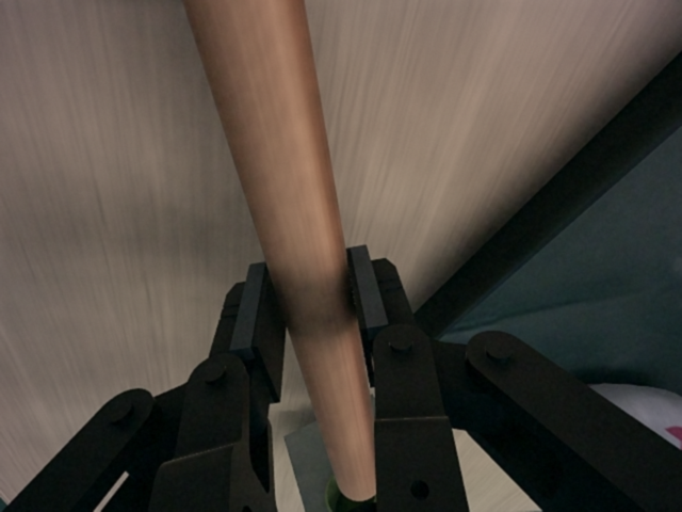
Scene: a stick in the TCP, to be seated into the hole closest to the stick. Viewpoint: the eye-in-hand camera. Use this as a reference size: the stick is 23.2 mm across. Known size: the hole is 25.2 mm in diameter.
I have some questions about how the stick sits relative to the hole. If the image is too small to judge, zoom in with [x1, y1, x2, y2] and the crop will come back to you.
[270, 342, 440, 512]
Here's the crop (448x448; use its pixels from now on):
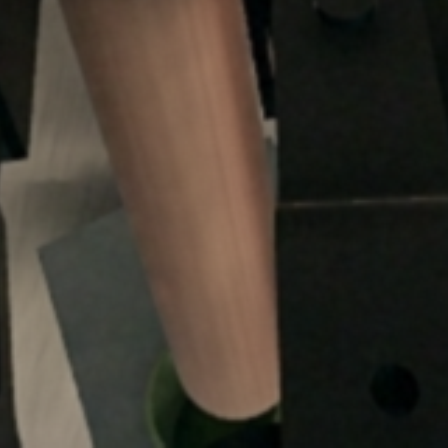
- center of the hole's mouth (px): (213, 397)
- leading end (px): (237, 353)
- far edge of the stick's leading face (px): (215, 295)
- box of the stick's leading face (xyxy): [176, 291, 299, 421]
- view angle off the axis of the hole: 20°
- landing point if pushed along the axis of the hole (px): (249, 389)

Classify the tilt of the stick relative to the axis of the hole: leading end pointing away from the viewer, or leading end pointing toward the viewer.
toward

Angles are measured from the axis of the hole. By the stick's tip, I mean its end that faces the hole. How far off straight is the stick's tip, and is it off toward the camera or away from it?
3°, toward the camera

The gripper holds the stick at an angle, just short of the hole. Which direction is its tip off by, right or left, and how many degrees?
Left, 2 degrees

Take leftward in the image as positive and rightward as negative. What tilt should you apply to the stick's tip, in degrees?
-2°
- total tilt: 4°
